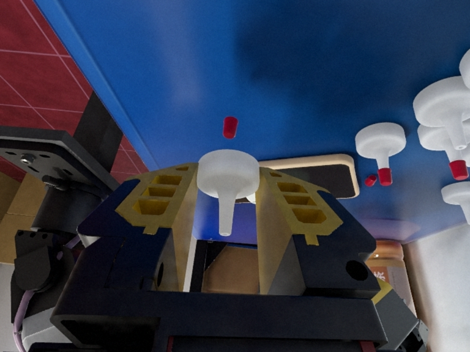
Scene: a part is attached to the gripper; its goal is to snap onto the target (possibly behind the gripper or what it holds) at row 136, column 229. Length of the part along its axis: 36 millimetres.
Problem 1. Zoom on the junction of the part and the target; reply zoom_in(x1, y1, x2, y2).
zoom_in(150, 90, 290, 230)
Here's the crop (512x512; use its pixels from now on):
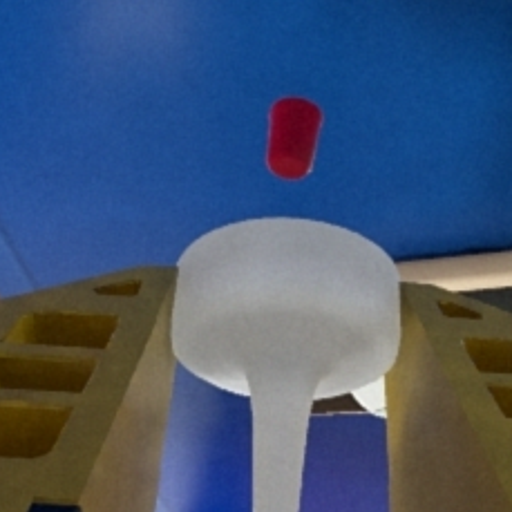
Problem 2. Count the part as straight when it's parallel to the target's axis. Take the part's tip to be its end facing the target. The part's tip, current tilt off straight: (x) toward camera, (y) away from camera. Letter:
y
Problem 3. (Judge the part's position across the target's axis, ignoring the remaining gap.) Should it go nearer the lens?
No
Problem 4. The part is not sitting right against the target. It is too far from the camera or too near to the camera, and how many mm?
Too near to the camera, by 2.0 mm.
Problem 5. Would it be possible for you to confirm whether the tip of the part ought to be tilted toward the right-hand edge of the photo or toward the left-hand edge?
It ought to be tilted toward the right-hand edge.
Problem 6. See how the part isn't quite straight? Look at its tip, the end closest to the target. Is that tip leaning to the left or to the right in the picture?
Left
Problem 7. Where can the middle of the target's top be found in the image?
(289, 168)
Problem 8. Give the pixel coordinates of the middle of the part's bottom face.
(288, 283)
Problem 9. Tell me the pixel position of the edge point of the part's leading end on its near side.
(297, 217)
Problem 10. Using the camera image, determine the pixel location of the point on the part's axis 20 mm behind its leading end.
(281, 411)
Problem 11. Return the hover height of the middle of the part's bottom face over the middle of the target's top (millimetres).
20.8
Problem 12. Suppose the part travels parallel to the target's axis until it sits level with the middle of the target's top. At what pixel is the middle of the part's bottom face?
(303, 163)
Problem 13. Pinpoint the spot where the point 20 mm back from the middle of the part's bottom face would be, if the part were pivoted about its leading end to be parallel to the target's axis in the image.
(270, 415)
